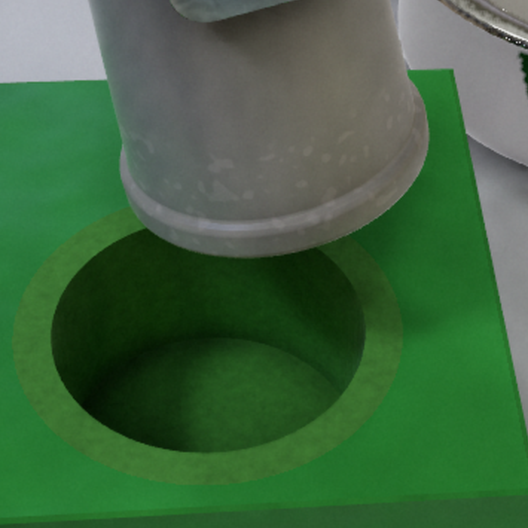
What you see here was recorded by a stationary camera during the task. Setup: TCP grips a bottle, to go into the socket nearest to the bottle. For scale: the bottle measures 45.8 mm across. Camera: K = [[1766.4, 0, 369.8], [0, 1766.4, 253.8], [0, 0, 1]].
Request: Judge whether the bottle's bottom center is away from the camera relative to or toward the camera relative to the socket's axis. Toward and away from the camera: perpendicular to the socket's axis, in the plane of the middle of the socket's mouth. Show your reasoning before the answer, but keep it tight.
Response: Bottom at (277, 160), socket at (209, 327)
Gap along the axis ≈ 19.0 mm
Pushed straight in, it lands at (276, 249)
Its miss has a component of 78.0 px away from the camera
Scale that way ≈ 4.8 px/mm
Offset = 78.0 / 4.8 = 16.2 mm
Answer: Away
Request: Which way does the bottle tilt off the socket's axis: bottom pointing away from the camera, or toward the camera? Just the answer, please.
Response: Toward
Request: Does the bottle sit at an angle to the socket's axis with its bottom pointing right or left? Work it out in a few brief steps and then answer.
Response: Bottom at (277, 160)
20 mm back along its center line: (251, 49)
If it were straight, that would be at (278, 56)
The difference has a component of 27.0 px left
At about 7.1 px/mm, that's 27.0 / 7.1 = 3.8 mm
Its tail end leans asin(3.8 / 20) = 11° that way, so its bottom points right
Answer: Right
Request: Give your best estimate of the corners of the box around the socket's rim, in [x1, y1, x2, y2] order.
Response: [51, 217, 365, 453]
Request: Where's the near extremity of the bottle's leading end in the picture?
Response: (278, 260)
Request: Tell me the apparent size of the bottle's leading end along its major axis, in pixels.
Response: 308 px
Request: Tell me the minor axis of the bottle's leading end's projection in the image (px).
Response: 183 px
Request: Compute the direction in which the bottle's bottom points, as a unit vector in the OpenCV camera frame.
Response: [0.15, 0.75, 0.64]
